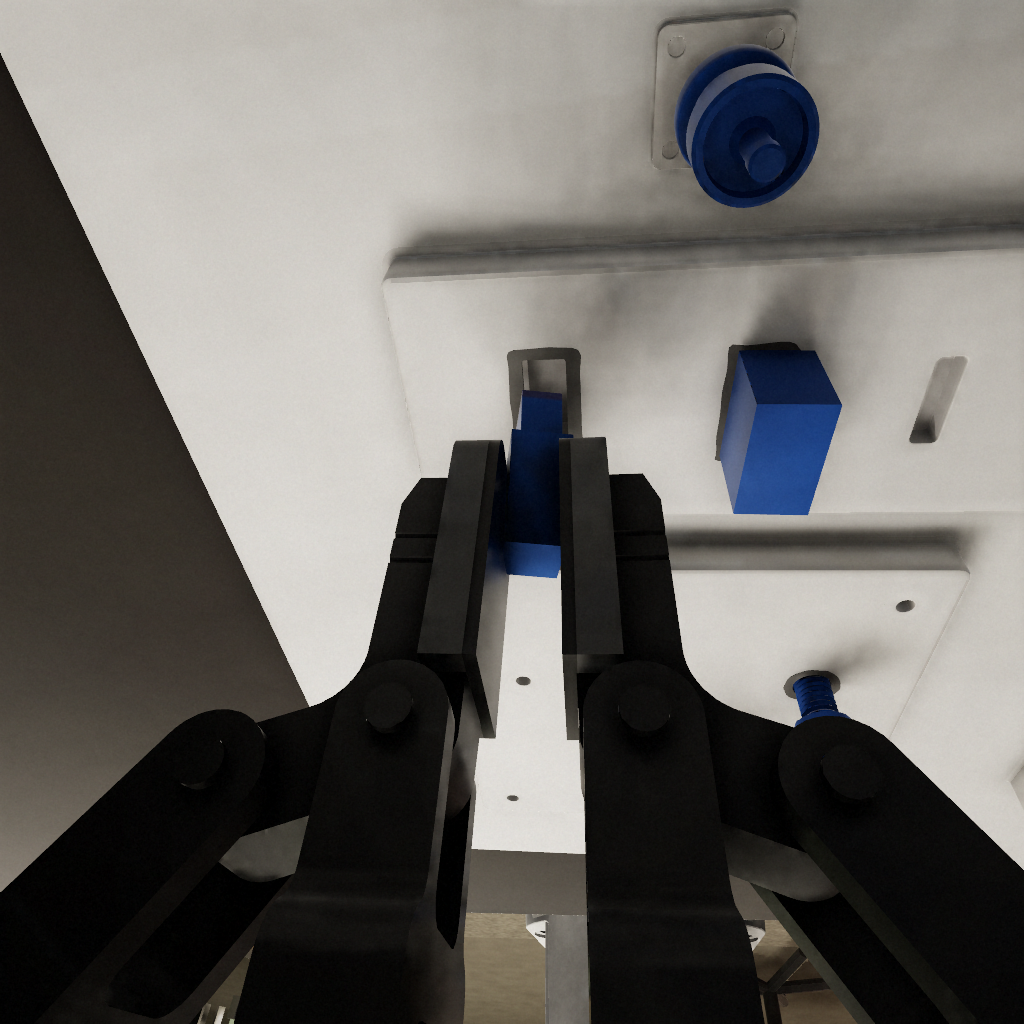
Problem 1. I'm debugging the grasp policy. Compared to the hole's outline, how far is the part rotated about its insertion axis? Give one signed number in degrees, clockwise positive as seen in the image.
11°

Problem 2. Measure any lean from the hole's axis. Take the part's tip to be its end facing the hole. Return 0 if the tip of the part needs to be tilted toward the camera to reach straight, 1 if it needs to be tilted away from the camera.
1

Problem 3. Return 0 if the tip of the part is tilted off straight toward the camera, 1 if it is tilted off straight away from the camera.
0

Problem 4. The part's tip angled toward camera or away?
toward

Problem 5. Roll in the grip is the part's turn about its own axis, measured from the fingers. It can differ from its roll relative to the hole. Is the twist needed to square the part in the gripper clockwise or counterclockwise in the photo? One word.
counterclockwise

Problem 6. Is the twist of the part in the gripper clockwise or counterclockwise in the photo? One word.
clockwise

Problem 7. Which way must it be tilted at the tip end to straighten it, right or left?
right

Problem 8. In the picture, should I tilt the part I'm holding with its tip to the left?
No

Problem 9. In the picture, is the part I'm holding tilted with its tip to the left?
Yes

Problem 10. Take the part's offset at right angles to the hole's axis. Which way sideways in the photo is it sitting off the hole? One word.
left
